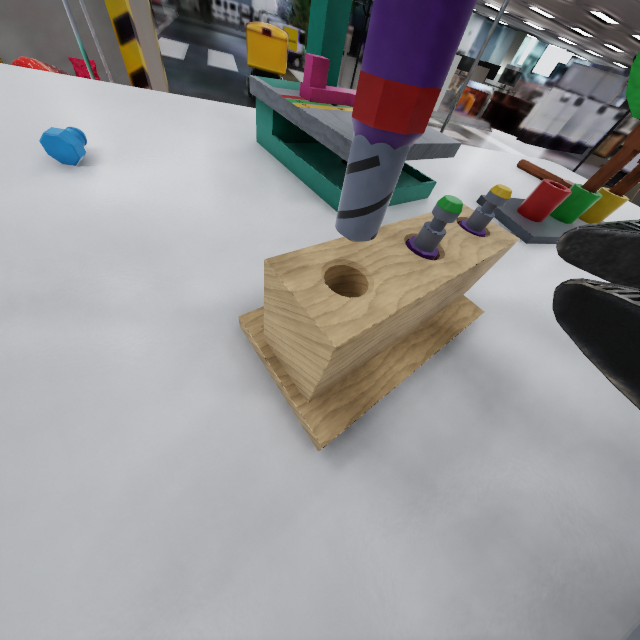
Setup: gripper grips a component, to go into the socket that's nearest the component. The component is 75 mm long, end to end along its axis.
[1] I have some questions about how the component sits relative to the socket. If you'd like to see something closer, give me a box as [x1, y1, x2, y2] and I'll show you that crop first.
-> [190, 10, 550, 370]
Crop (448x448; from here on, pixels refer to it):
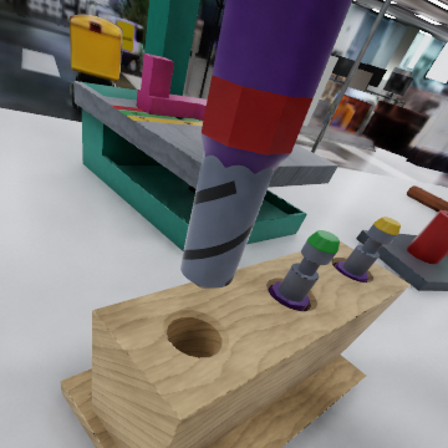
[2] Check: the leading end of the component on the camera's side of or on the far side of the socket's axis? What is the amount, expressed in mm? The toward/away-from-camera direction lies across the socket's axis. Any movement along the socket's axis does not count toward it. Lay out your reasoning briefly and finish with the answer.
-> Lower end at (203, 283), socket at (196, 332)
Gap along the axis ≈ 17.1 mm
Pushed straight in, it lands at (184, 337)
Its miss has a component of 8.7 px towards the camera
Scale that way ≈ 2.35 px/mm
Offset = 8.7 / 2.35 = 3.7 mm
Answer: 3.7 mm to the camera's side
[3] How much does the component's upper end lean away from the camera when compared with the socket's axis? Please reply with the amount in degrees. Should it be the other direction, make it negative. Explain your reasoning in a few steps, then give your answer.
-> If it were straight, the component would be seen about 60° from end-on
It's seen about 58° from end-on
Its upper end leans 60 - 58 = 2° towards the camera, so its lower end points away from the camera
Answer: -2
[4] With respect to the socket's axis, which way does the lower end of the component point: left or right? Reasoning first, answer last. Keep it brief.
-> Lower end at (203, 283)
30 mm back along its center line: (255, 103)
If it were straight, that would be at (267, 105)
The difference has a component of 11.4 px left
At about 6.82 px/mm, that's 11.4 / 6.82 = 1.7 mm
Its upper end leans asin(1.7 / 30) = 3° that way, so its lower end points right
Answer: Right
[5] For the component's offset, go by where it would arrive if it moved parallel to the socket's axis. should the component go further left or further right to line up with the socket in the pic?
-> further right
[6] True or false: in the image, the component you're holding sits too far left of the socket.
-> True
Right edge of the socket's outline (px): (227, 343)
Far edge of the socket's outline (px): (203, 314)
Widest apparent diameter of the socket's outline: 65 px
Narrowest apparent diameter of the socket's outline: 42 px
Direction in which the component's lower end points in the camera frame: [-0.14, 0.59, 0.79]
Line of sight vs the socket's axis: 51°
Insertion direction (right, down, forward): [-0.20, 0.59, 0.78]
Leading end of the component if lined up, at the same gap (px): (217, 279)
